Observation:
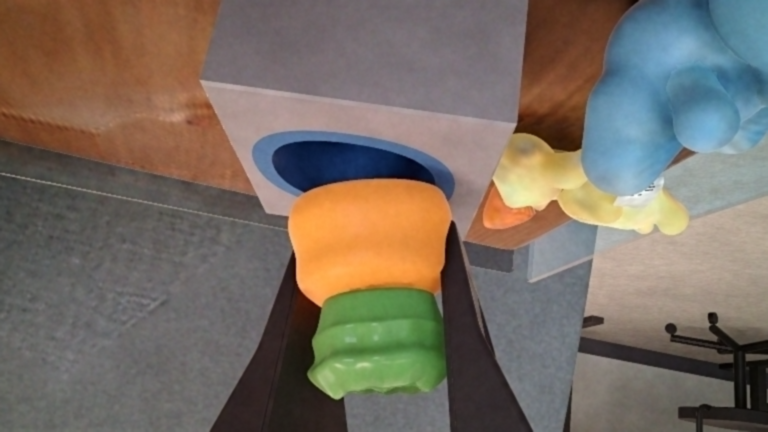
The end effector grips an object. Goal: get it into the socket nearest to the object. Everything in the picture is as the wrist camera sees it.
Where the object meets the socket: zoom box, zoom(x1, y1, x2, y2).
zoom(190, 2, 620, 432)
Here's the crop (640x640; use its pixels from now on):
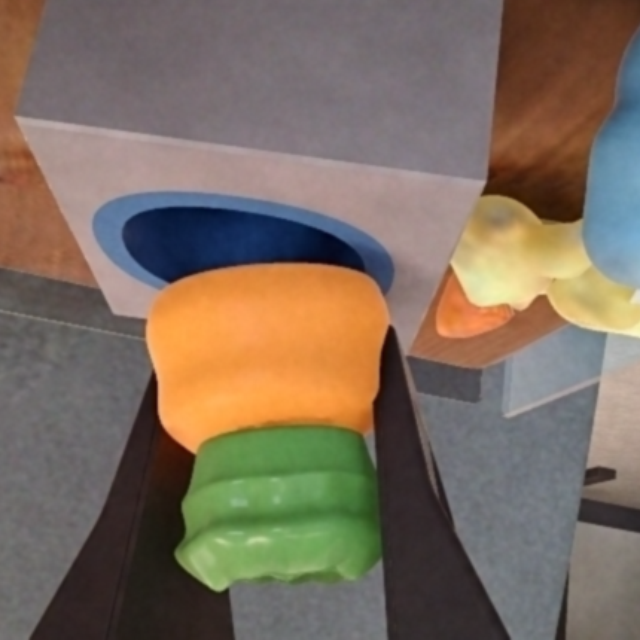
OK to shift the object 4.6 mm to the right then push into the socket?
No. That move goes the wrong way. Tilt the object's tail end 12.2 deg to the left, pivoting on its leading end. Shift the object 4.6 mm to the left. Then guide it straight in.
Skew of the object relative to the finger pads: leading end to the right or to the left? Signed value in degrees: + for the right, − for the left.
-0.9
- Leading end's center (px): [267, 303]
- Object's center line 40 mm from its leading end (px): [283, 564]
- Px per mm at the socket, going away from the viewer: 2.3
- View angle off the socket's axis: 68.6 deg
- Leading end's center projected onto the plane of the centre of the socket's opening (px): [273, 268]
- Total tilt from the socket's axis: 12.2 deg
